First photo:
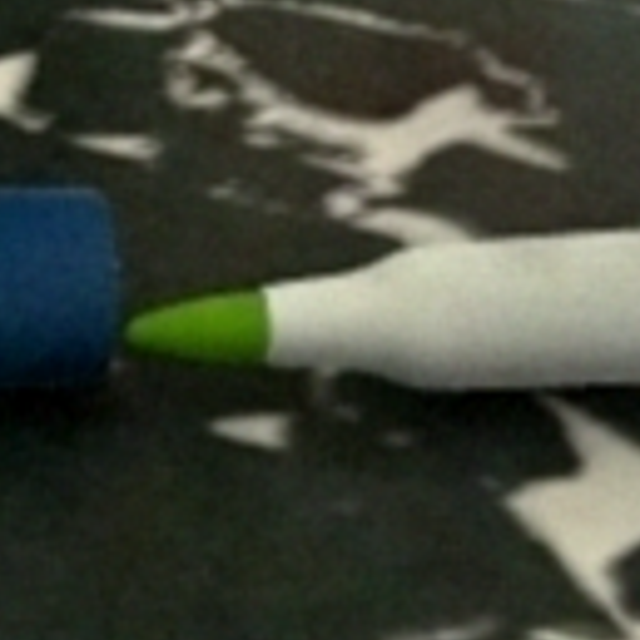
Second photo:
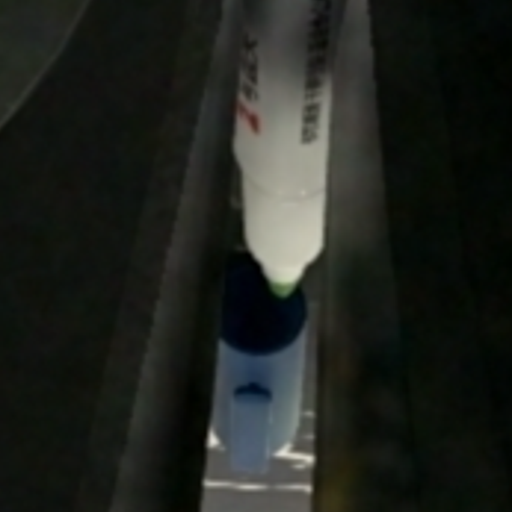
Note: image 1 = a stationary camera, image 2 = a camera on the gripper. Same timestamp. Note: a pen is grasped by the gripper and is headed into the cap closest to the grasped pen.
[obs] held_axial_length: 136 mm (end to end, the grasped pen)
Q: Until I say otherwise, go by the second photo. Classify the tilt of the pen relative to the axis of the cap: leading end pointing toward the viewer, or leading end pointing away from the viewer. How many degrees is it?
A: 1.5 degrees away
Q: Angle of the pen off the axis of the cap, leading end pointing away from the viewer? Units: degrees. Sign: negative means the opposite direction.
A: 1.5
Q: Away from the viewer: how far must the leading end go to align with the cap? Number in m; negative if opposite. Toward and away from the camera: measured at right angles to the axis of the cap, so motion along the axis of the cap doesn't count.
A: -0.0018
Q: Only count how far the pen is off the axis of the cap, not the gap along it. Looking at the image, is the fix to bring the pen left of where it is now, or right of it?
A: The fix is to bring it left.
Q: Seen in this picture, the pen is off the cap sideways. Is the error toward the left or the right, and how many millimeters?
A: Toward the right, 2.4 mm
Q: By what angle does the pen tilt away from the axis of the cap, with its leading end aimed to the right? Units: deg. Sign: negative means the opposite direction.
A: 0.5
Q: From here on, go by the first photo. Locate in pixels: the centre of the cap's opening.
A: (96, 285)
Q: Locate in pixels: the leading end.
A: (126, 334)
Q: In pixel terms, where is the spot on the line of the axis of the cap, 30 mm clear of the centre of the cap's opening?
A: (612, 271)
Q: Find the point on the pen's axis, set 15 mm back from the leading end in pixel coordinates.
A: (390, 319)
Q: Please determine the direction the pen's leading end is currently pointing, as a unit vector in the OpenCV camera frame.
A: [-0.99, 0.05, -0.10]
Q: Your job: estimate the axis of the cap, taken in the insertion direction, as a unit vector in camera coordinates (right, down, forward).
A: [-0.99, 0.02, -0.10]
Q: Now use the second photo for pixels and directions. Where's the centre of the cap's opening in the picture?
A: (258, 309)
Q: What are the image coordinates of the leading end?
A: (281, 290)
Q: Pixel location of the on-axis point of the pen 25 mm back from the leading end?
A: (287, 199)
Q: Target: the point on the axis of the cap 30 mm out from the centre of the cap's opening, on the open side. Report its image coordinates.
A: (263, 192)
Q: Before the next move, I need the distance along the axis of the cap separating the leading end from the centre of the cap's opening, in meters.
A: 0.0013
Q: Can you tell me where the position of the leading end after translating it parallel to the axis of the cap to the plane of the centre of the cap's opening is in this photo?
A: (281, 295)
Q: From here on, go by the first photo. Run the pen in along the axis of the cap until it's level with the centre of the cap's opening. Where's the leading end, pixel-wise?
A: (103, 334)
